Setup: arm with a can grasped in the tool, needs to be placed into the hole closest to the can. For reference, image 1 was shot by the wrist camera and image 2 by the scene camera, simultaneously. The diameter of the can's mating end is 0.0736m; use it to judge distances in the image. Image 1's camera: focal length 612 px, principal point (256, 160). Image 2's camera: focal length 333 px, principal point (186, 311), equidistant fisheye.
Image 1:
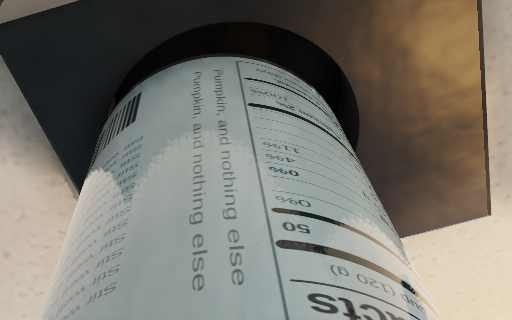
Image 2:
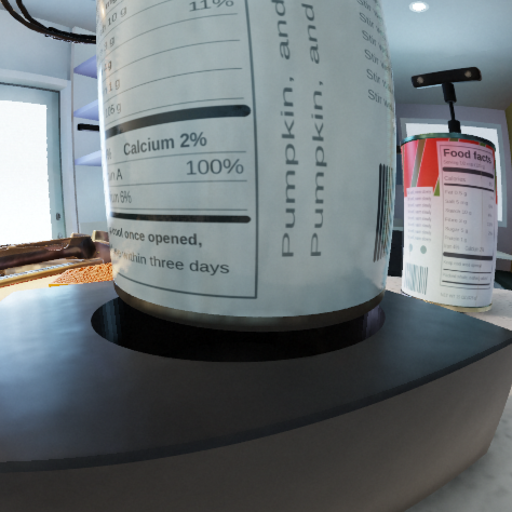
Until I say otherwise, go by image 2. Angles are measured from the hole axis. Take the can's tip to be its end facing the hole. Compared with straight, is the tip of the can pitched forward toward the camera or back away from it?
The tip is pitched back away from the camera.
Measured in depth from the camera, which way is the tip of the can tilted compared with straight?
Away from the camera
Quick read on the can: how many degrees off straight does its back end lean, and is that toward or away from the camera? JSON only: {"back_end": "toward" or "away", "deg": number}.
{"back_end": "toward", "deg": 8}
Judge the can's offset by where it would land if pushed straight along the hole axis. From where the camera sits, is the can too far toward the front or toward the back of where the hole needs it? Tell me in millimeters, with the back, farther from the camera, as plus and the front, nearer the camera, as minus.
+7.7 mm
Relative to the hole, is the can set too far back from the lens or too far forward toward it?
Too far back from the lens, 7.7 mm.
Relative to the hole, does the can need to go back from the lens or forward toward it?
Forward toward the lens, 7.7 mm.
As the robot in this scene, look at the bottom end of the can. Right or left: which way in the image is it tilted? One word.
left
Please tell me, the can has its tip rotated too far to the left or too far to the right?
Too far to the left.
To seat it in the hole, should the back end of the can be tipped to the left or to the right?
left
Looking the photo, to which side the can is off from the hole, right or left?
Right
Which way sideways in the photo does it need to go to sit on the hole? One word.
left
